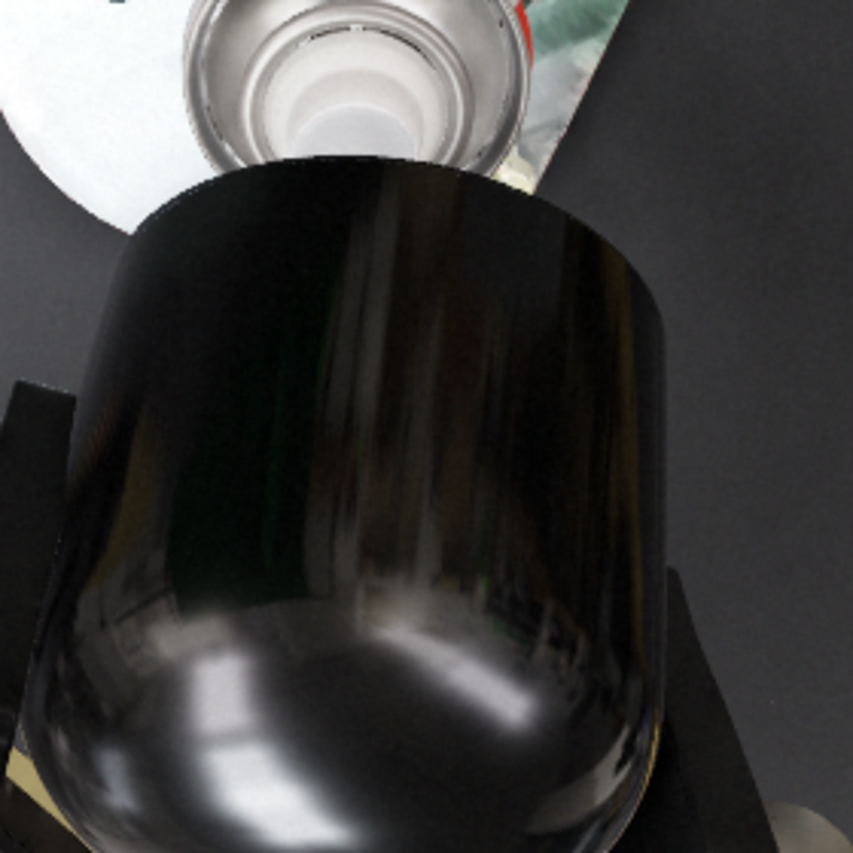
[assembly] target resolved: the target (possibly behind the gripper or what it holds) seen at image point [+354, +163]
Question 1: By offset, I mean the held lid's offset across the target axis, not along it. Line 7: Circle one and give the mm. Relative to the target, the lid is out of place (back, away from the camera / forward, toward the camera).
Forward, toward the camera, 3.6 mm
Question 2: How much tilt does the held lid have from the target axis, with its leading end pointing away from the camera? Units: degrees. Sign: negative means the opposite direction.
-19
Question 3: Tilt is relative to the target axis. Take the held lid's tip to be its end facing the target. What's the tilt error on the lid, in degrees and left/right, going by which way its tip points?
8° right
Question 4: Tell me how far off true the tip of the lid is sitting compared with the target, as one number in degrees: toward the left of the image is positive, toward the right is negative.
-8°
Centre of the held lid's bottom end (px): (384,349)
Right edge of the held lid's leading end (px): (661,377)
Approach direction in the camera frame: [-0.08, -0.62, 0.78]
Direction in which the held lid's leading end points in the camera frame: [0.07, -0.83, 0.55]
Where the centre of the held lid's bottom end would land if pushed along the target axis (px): (378,137)
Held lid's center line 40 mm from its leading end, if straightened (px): (397,693)
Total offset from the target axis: 4.7 mm
